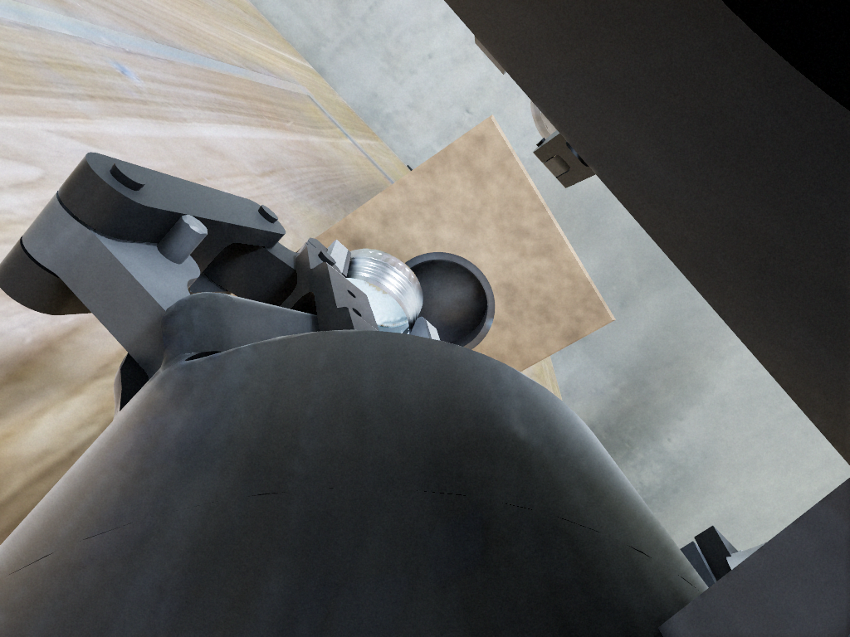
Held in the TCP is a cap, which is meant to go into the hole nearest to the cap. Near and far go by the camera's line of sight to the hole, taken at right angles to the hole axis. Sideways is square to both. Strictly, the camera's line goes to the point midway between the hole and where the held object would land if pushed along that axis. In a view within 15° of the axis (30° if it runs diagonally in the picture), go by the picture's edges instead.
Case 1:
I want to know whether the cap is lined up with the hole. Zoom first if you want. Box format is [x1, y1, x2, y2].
[220, 110, 550, 440]
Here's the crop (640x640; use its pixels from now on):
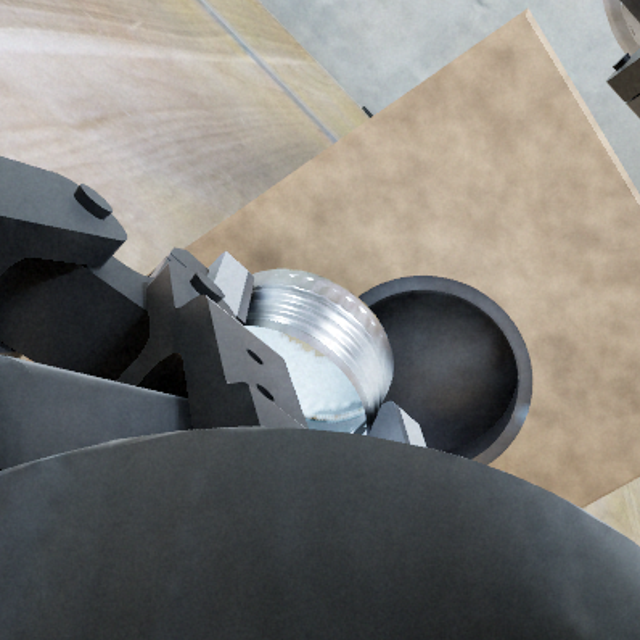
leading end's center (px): [304, 346]
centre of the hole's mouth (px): [424, 382]
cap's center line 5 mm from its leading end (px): [295, 362]
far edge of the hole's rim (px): [383, 460]
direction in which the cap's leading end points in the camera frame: [0.26, -0.63, 0.73]
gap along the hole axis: 7.3 mm
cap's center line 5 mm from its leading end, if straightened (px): [299, 353]
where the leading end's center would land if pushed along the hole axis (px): [311, 337]
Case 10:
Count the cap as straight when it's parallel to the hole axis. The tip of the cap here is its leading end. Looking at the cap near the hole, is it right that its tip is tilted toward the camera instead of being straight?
Yes
